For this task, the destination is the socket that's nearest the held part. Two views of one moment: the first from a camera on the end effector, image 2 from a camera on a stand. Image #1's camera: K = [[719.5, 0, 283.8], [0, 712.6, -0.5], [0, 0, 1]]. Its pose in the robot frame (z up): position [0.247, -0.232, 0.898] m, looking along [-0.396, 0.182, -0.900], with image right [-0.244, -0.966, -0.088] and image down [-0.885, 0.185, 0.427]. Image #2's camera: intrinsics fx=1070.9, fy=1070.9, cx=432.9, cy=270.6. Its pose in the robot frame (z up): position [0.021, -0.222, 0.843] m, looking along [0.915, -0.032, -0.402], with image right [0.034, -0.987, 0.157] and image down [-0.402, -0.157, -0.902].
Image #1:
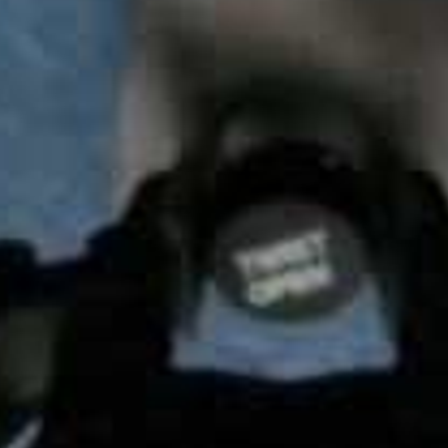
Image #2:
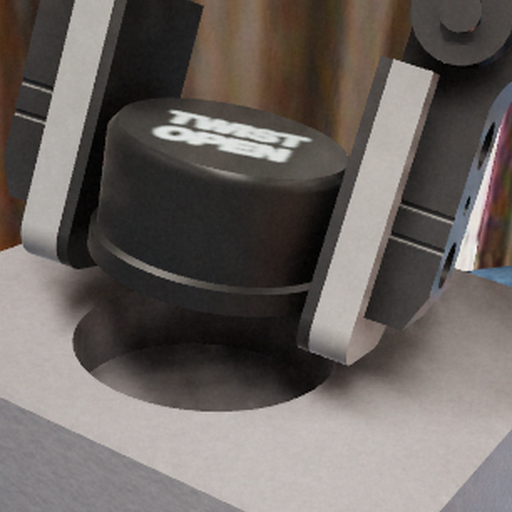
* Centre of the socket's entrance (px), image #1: (294, 167)
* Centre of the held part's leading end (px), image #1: (290, 206)
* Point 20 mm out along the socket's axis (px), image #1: (286, 231)
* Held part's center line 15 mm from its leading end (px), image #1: (290, 258)
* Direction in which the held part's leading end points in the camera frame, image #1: [0.01, -0.38, 0.92]
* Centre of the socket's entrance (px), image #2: (208, 341)
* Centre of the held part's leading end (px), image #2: (216, 258)
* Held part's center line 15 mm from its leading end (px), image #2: (236, 151)
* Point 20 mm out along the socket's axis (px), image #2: (219, 206)
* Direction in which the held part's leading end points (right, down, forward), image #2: [-0.24, 0.90, 0.37]
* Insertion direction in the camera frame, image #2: [-0.16, 0.90, 0.40]
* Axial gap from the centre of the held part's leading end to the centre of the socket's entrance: 13 mm
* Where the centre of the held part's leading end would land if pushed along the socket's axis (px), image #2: (209, 342)
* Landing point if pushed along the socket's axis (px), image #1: (295, 167)

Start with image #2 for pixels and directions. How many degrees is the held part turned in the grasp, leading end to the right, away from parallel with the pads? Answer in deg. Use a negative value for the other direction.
0

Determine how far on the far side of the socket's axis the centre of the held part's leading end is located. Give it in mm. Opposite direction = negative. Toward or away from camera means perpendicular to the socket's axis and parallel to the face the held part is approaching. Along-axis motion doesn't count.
0

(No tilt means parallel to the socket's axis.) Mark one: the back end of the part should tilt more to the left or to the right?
left

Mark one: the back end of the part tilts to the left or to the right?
right

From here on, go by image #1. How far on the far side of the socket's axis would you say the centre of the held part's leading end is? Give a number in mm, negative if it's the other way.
0
